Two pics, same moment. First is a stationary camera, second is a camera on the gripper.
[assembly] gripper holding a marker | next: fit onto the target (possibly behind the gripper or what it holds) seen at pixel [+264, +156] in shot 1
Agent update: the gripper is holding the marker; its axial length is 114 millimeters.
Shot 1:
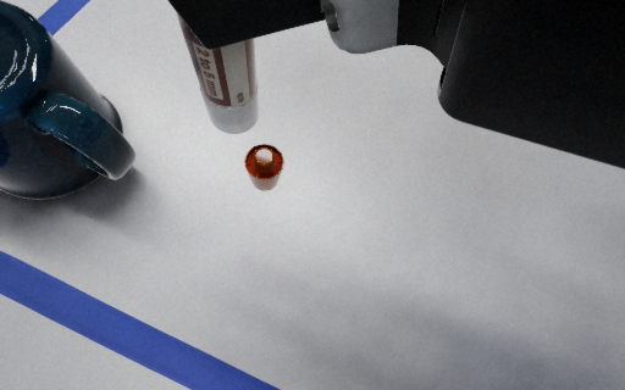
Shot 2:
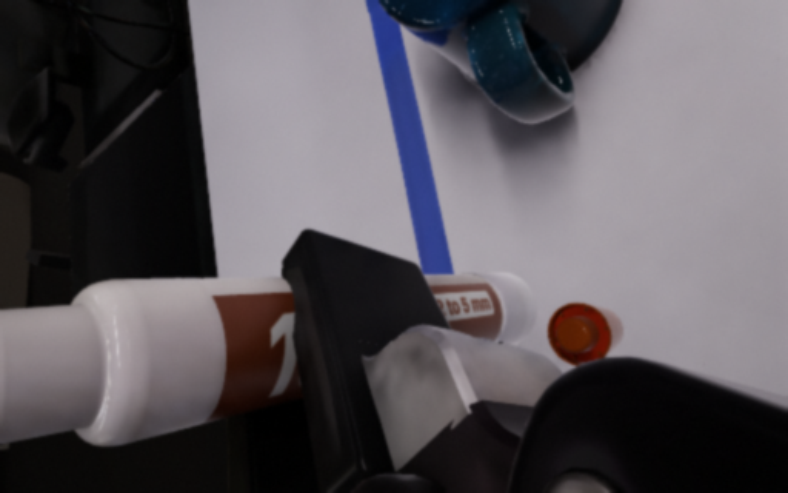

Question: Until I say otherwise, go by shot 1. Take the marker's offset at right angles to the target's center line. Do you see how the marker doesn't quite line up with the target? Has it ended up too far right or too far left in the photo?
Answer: It's ended up too far left.
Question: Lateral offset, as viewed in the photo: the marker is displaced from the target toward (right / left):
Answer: Left
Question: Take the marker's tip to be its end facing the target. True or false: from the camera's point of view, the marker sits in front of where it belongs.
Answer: False
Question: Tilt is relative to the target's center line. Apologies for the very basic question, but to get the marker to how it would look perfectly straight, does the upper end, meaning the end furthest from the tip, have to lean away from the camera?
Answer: Yes
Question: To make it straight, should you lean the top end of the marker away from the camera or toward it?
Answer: away
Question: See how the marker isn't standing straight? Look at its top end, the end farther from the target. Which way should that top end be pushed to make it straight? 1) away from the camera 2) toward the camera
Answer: 1
